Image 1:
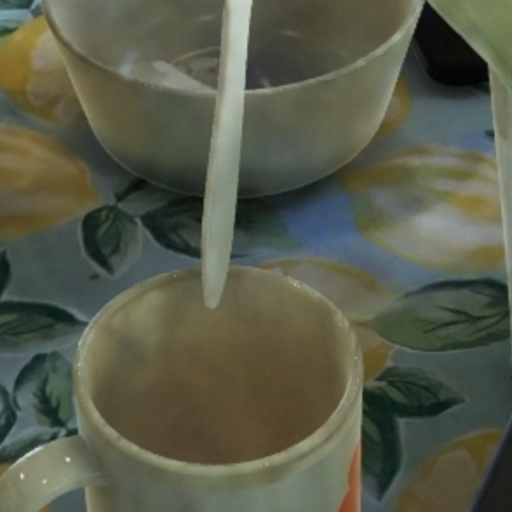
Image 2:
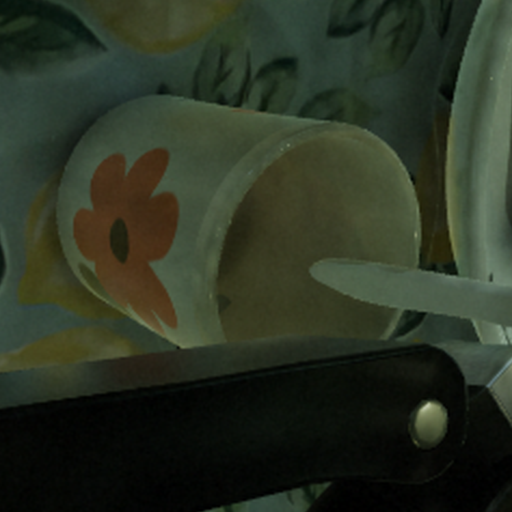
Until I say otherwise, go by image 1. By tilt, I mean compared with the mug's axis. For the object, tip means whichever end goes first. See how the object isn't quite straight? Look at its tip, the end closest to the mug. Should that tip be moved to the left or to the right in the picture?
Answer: Right
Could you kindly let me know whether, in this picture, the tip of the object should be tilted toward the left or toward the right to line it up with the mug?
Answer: The tip should be tilted toward the right.
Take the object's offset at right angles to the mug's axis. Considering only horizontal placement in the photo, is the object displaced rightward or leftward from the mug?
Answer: It's displaced leftward.
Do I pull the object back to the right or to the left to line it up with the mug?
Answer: right
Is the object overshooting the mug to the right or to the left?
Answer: left
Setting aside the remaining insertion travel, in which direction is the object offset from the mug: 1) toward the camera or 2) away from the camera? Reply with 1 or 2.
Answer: 2
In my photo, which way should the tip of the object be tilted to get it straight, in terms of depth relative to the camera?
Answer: Away from the camera
